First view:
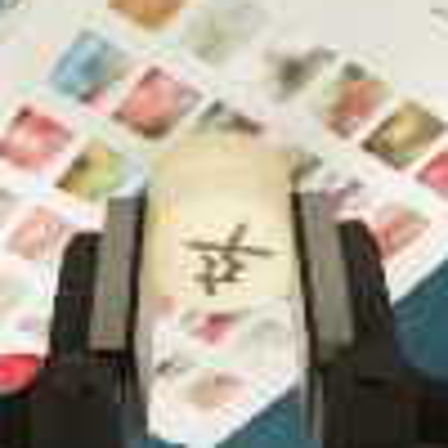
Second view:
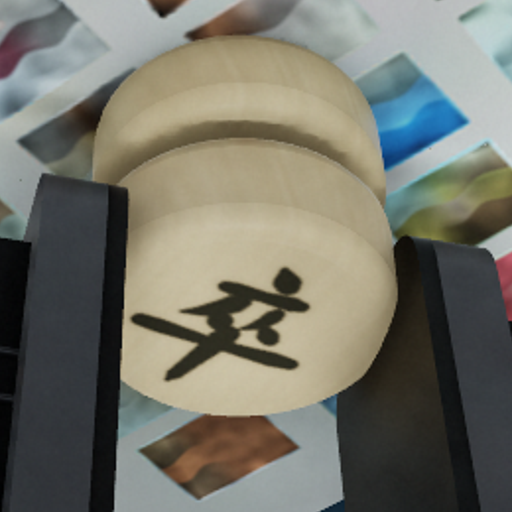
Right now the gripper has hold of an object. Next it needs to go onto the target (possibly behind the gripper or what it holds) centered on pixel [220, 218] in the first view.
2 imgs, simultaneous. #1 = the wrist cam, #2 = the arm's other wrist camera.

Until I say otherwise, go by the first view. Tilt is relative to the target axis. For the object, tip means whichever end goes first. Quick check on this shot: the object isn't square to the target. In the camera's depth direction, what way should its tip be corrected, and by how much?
Toward the camera, 5°

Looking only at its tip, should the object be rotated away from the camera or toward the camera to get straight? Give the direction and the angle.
Toward the camera, 5°
